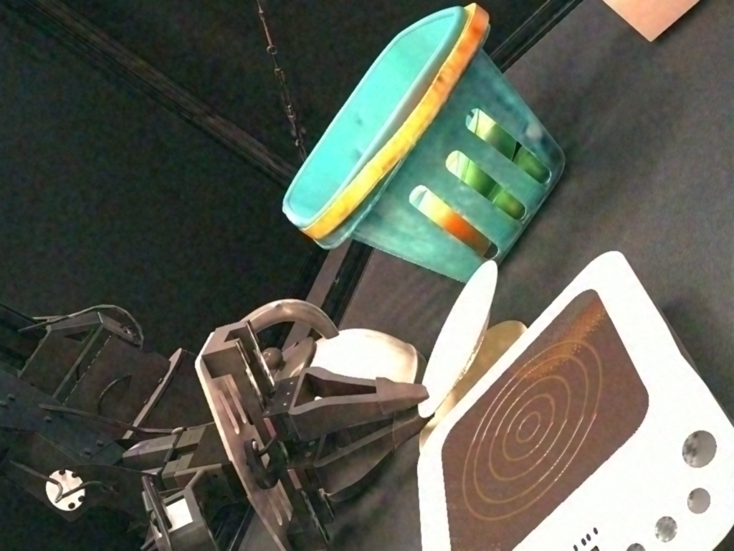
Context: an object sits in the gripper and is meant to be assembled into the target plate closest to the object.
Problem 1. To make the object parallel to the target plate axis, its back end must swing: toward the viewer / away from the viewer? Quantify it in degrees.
9.2 degrees toward
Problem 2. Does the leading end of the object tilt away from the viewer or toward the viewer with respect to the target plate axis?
toward
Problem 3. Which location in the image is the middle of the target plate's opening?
[471, 392]
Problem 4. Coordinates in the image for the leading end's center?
[470, 344]
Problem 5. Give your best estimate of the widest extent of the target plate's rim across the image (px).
159
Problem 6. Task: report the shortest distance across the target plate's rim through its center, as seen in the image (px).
64
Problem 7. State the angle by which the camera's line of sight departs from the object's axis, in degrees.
77.4
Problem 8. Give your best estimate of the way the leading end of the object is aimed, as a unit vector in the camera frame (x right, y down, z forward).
[0.91, 0.42, 0.09]
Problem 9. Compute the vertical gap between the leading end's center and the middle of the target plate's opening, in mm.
16.6
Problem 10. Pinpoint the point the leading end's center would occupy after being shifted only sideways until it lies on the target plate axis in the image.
[449, 377]
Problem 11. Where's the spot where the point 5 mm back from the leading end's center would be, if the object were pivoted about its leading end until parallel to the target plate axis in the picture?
[463, 339]
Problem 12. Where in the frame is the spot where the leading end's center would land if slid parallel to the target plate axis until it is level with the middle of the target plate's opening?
[492, 359]
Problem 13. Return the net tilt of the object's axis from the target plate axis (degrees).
13.3
